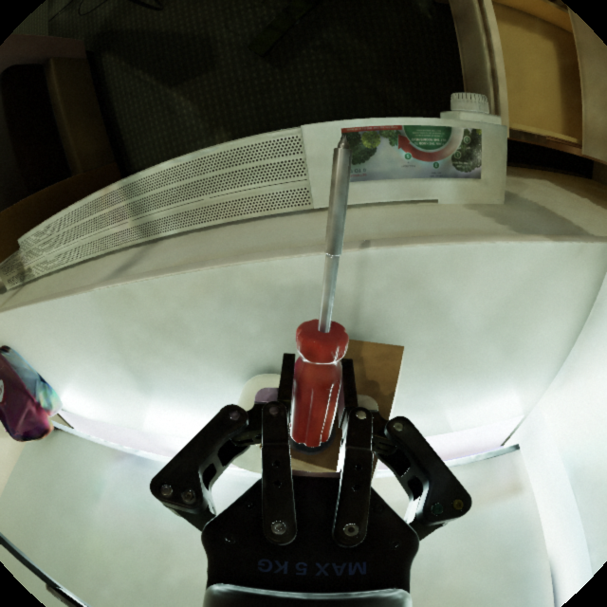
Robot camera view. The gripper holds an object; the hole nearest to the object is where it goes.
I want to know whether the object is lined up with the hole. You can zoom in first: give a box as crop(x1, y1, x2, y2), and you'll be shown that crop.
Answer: crop(190, 320, 380, 510)
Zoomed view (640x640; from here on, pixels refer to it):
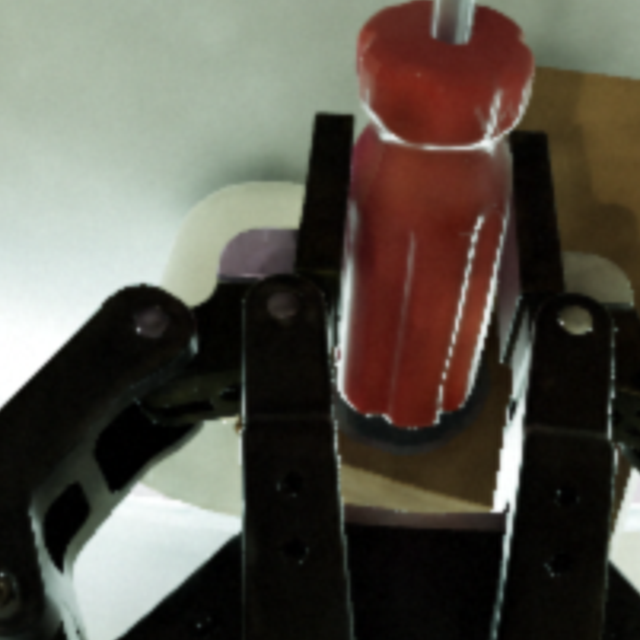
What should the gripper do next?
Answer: Tilt the object's tail end 16° to the left and 5° nearer to the camera, pivoting on its leading end. Move the object 1.8 mm further from the camera. Then push it straight in.
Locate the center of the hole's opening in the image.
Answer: [407, 380]
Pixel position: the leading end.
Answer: [403, 380]
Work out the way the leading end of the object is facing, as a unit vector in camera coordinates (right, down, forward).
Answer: [-0.07, 0.90, 0.43]
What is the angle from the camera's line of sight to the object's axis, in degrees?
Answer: 38
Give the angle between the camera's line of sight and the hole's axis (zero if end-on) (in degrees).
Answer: 29
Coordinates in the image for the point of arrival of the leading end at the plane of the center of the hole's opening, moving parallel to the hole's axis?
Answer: [406, 388]
